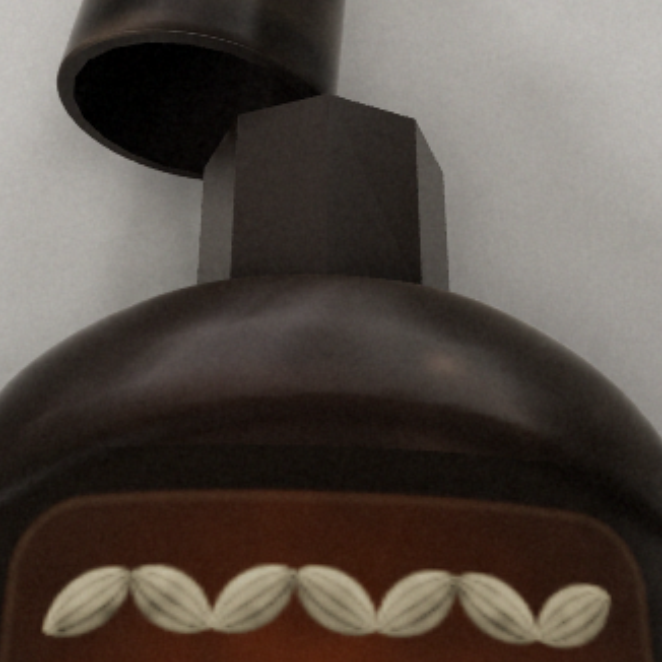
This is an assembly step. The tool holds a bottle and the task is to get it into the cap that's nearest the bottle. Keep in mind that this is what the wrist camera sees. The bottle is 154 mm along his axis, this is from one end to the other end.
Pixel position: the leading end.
(324, 169)

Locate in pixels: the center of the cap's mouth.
(194, 112)

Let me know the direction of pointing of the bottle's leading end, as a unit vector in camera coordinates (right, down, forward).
[0.00, -0.82, 0.58]

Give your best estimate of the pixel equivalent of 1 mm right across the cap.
9.0

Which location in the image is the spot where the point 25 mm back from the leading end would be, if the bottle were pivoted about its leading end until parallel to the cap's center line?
(289, 381)

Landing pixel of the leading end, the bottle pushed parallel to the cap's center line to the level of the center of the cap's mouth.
(330, 129)

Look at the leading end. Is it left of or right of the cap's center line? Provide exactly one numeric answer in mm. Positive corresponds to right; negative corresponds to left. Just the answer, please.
15.2

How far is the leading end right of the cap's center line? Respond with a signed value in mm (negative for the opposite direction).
15.2

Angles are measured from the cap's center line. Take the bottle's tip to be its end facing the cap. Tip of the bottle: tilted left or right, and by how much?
Left by 6.7°

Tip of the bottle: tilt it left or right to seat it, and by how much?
Right by 6.7°

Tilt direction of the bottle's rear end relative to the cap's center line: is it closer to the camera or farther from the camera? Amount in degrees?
8.6 degrees closer

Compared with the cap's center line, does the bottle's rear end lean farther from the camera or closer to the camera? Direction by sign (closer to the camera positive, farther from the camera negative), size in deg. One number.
8.6
